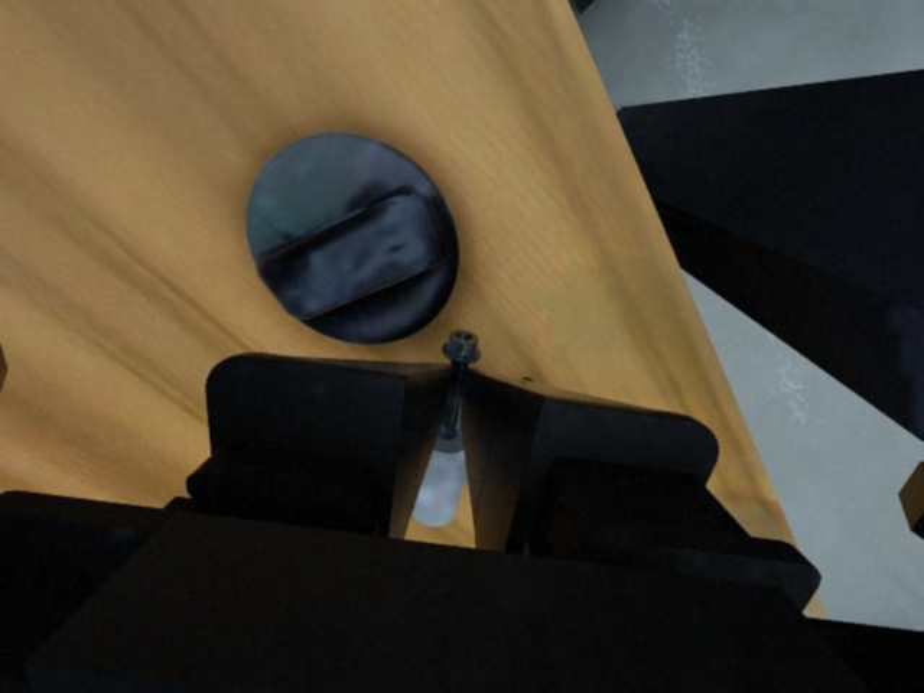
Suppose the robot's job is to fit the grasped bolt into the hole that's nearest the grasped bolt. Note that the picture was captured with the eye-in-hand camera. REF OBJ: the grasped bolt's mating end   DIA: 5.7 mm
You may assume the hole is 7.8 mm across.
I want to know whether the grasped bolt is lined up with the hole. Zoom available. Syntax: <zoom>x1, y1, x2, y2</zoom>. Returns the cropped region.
<zoom>370, 350, 520, 500</zoom>
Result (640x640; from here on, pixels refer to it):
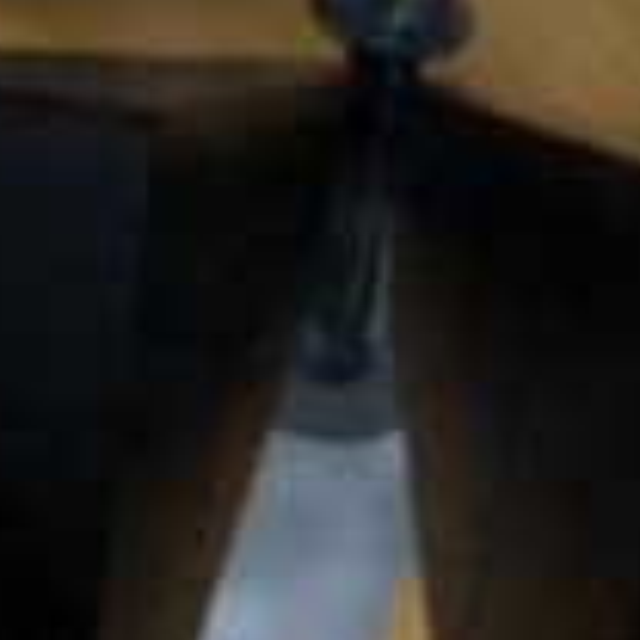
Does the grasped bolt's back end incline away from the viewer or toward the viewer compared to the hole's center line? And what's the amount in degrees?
Away, 4°
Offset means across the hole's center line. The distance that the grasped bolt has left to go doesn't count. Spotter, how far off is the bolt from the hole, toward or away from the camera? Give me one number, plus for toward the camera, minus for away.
-1.9 mm
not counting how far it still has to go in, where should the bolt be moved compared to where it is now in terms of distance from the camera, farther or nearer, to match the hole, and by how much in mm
nearer, 1.9 mm
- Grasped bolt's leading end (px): (340, 315)
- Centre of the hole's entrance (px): (330, 351)
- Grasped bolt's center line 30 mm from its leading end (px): (391, 17)
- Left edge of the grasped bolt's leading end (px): (307, 309)
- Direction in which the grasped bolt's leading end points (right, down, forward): [-0.15, 0.87, 0.47]
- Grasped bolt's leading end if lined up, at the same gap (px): (334, 329)
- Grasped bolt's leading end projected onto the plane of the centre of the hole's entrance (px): (336, 337)
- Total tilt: 4°
